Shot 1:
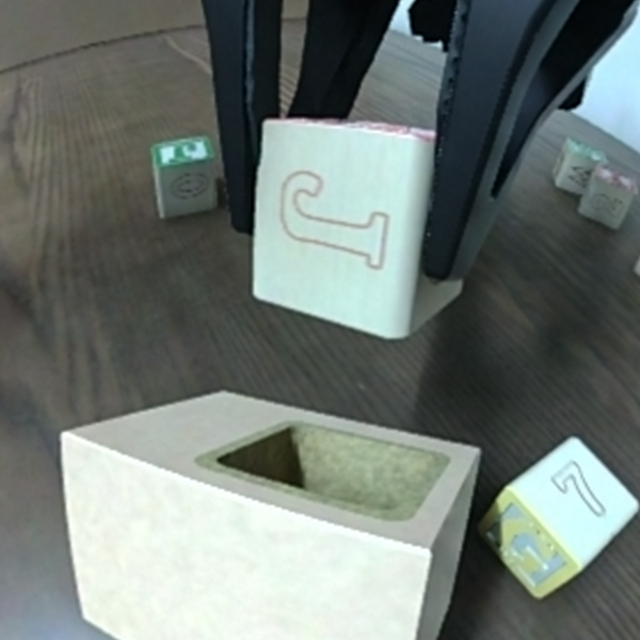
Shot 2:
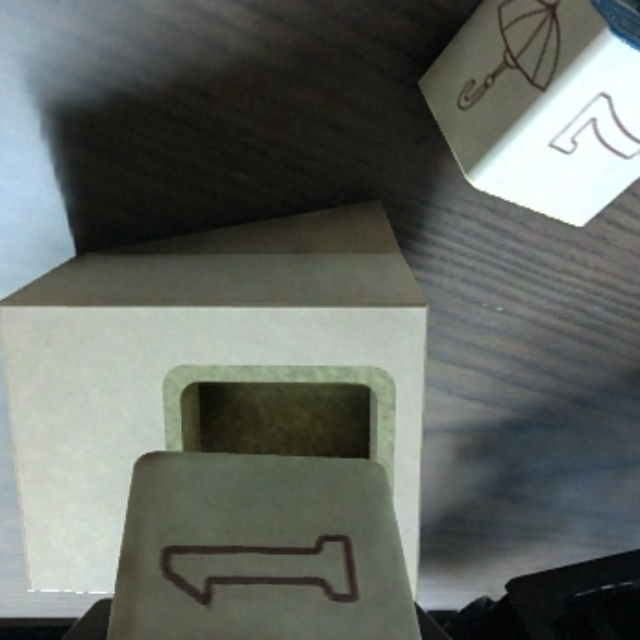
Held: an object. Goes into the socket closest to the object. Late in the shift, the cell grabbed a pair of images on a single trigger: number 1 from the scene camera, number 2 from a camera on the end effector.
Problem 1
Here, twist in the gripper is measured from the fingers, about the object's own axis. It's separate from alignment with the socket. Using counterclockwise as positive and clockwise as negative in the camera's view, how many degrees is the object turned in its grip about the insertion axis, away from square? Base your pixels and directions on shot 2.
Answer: -5°

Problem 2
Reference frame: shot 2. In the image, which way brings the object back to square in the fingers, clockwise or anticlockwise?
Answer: anticlockwise

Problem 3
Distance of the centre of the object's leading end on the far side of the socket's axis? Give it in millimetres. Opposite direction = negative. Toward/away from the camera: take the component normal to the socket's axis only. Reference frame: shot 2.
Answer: -6.4

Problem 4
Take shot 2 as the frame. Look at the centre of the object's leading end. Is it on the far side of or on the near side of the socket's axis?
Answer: near side

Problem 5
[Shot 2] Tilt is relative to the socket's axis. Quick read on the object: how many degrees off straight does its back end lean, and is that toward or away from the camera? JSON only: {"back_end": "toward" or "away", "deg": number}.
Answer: {"back_end": "away", "deg": 20}

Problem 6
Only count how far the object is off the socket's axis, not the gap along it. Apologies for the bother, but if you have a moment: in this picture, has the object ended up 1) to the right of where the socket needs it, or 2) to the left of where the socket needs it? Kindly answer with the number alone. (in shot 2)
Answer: 2

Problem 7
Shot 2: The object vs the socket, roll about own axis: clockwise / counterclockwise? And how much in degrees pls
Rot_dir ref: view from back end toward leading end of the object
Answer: 6° clockwise

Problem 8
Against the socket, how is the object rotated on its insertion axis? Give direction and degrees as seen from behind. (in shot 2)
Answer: Clockwise 6°
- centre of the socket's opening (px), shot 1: (334, 459)
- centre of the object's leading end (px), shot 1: (362, 291)
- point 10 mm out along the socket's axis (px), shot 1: (340, 405)
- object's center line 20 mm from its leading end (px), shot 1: (375, 184)
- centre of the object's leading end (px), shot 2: (254, 536)
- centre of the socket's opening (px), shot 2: (278, 473)
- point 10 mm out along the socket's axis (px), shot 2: (275, 503)
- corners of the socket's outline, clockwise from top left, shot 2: (179, 380), (378, 383), (374, 562), (187, 556)
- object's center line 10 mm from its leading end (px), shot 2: (255, 607)
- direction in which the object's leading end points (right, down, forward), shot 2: [-0.01, -0.58, 0.81]
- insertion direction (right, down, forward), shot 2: [0.09, -0.25, 0.96]
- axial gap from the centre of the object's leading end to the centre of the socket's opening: 30.2 mm
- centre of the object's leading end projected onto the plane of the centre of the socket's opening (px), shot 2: (270, 436)
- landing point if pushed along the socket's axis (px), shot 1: (341, 448)
